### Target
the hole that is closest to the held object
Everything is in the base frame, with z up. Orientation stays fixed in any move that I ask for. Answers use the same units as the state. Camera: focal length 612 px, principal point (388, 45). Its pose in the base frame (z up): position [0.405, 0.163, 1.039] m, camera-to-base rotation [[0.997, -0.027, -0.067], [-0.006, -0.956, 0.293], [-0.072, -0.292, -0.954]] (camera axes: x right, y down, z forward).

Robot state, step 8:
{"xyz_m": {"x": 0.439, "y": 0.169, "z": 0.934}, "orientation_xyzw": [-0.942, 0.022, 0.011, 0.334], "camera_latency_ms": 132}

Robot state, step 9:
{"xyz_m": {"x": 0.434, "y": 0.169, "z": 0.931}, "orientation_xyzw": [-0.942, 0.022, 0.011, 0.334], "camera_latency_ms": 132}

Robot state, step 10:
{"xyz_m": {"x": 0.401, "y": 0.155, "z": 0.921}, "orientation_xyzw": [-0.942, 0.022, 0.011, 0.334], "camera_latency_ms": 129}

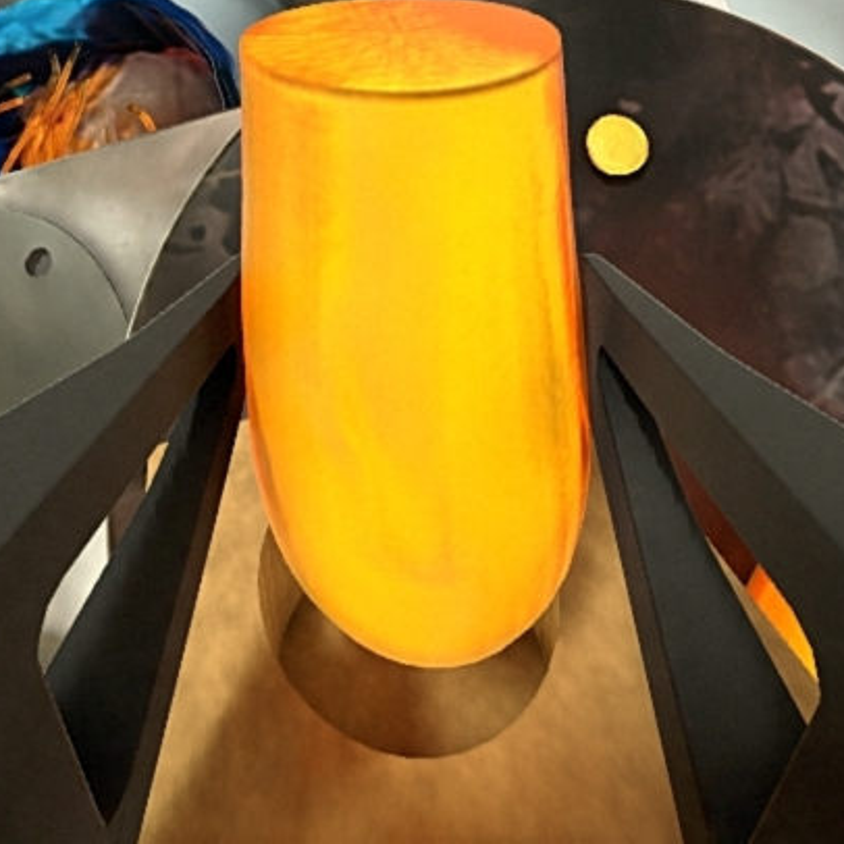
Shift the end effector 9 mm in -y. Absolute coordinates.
{"x": 0.401, "y": 0.146, "z": 0.921}

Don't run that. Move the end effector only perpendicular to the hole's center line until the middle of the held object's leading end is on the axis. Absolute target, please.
{"x": 0.397, "y": 0.159, "z": 0.915}

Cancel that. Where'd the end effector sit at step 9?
{"x": 0.434, "y": 0.169, "z": 0.931}
